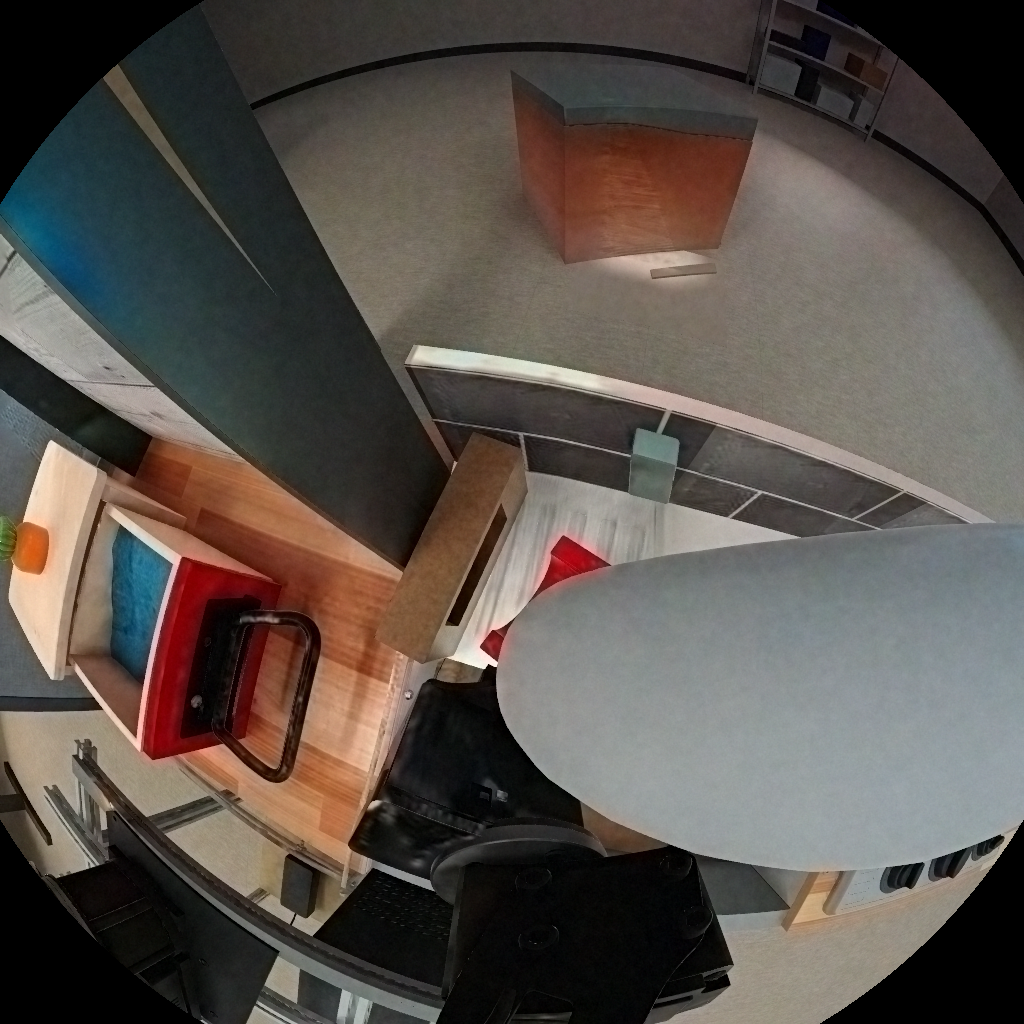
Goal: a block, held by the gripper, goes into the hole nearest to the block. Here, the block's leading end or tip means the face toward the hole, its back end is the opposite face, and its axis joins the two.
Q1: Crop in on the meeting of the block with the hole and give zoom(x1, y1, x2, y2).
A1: zoom(370, 380, 660, 670)
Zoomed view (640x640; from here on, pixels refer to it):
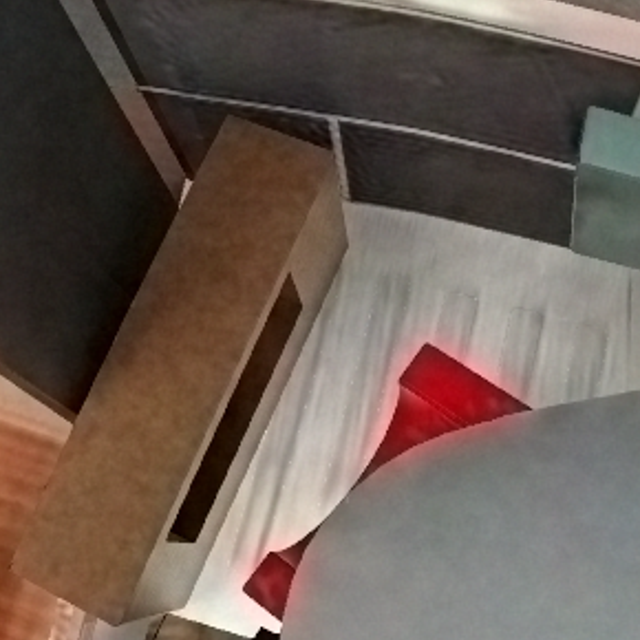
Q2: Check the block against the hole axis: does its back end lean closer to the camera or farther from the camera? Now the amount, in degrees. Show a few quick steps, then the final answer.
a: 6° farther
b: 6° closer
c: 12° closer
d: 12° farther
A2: If it were straight, the block would be seen about 86° from end-on
It's seen about 74° from end-on
Its back end leans 86 - 74 = 12° closer to the camera, so its leading end points farther from the camera
Answer: c
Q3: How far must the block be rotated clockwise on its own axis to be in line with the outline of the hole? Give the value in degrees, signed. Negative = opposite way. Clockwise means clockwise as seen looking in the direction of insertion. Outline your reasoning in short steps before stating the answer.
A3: Across its leading end, its midline runs from (260,595) to (434,361)
Matched to the hole, that would run from (261,595) to (434,360)
So it's rolled about 1° clockwise
Answer: -1
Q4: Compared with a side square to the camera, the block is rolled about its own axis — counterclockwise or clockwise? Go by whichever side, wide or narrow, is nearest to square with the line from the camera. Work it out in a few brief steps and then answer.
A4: Across its leading end, its midline runs from (260,595) to (434,361)
Square to the camera, that would run from (262,595) to (434,360)
So it's rolled about 2° clockwise
Answer: Clockwise
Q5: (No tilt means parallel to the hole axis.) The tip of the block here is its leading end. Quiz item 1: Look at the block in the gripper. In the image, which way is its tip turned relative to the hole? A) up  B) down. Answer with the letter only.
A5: A
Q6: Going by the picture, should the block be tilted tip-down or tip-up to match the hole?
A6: tip-down
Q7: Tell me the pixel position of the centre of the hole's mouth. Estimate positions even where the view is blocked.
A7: (239,414)
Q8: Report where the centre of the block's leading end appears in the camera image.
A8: (349,478)
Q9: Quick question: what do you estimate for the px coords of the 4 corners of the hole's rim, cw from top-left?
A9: (289,270), (303,306), (195,543), (164,542)
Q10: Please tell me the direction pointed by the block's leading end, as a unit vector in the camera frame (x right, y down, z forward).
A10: [-0.76, -0.49, 0.42]
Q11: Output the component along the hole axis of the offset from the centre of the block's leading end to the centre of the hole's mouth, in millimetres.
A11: 28.0 mm
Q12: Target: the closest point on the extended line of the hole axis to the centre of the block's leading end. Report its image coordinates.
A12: (357,465)
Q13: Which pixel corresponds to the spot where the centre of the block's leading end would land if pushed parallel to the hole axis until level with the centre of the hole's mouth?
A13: (227,425)
